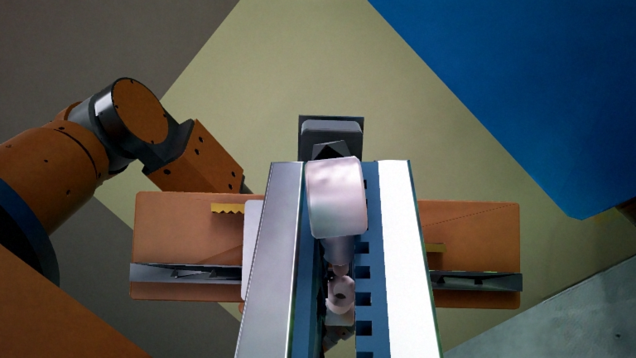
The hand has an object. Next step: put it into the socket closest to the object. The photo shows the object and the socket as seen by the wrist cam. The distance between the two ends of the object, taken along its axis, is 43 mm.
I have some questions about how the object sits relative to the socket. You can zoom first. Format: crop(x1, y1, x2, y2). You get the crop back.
crop(280, 190, 400, 310)
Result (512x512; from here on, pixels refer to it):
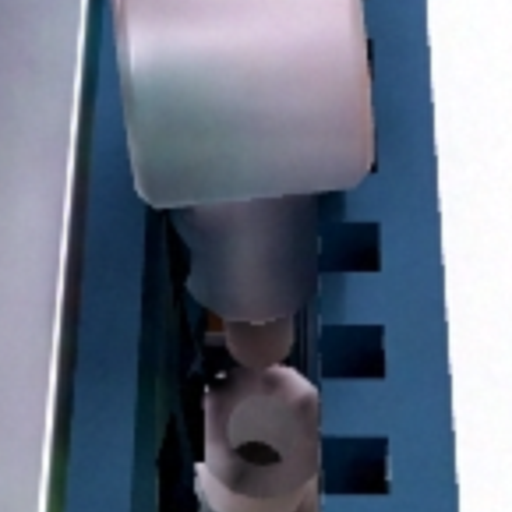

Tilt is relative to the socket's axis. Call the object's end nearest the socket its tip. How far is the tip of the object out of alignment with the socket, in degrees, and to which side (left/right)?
5 degrees, right

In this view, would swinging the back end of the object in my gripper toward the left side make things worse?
Yes
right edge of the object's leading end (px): (294, 336)

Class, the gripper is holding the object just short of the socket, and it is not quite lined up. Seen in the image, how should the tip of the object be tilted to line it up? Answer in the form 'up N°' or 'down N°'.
up 6°
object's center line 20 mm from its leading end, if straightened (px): (297, 264)
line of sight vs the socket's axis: 7°
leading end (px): (259, 337)
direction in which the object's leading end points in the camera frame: [0.06, 0.41, 0.91]
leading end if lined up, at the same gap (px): (267, 424)

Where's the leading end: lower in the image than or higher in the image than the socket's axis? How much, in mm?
4 mm higher

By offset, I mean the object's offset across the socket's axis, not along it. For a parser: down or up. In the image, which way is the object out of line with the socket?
up

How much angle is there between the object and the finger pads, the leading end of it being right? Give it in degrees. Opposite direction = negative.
0
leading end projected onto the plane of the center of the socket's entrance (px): (255, 345)

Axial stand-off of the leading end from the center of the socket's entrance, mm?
Hard to tell from nearly end-on: roughly 0 to 10 mm. A side view would settle it.
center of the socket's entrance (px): (262, 430)
